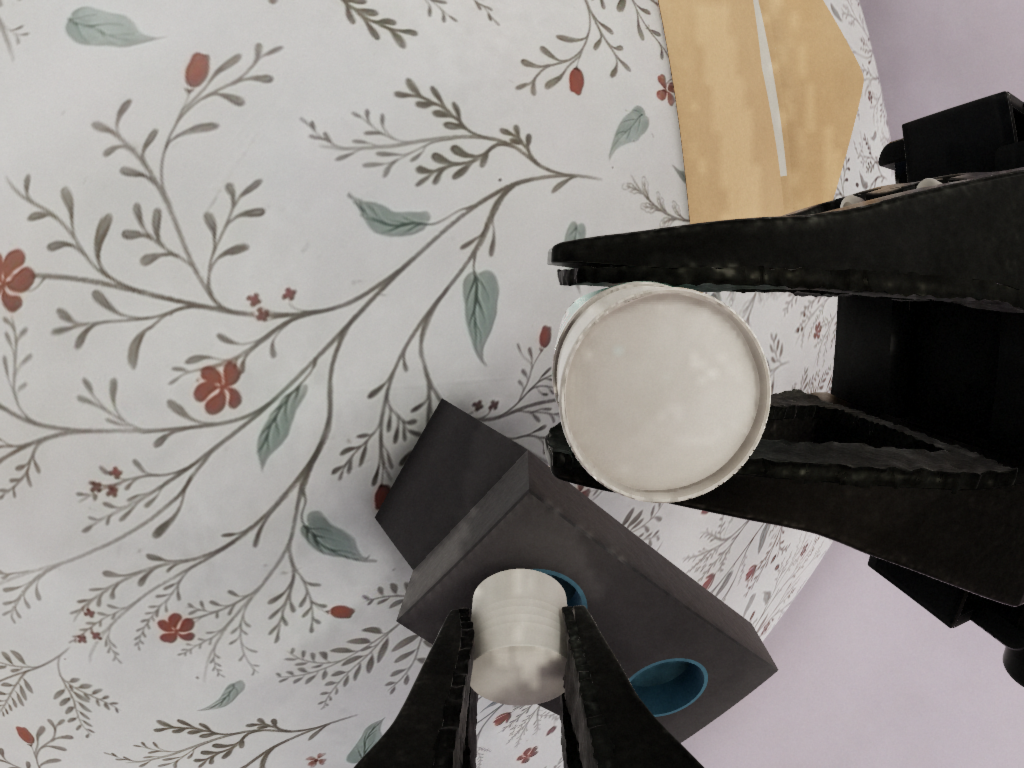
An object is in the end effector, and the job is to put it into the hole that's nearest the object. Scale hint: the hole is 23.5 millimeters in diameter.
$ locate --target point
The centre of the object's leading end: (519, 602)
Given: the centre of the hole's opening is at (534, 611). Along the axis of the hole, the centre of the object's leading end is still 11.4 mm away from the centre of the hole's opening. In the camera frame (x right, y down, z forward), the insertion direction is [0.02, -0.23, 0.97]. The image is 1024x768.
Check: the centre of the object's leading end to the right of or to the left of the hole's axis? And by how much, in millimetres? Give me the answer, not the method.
3.3 mm left
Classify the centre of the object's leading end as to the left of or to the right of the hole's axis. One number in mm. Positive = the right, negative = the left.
-3.3
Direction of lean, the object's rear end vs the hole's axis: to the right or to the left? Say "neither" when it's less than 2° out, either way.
neither
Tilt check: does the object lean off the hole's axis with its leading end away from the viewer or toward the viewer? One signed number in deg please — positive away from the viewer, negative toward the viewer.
-7.3
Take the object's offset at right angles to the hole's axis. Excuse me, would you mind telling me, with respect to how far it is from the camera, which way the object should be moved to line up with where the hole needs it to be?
Farther from the camera
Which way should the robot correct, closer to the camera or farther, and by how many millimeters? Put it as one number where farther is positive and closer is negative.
+12.0 mm
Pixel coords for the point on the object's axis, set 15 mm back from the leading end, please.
(520, 656)
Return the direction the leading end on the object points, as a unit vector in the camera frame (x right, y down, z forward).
[0.00, -0.35, 0.94]
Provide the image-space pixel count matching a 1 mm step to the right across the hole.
4.1
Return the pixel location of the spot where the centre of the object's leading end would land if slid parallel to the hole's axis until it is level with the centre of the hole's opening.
(519, 572)
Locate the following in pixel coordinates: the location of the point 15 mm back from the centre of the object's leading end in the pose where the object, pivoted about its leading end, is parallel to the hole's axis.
(519, 649)
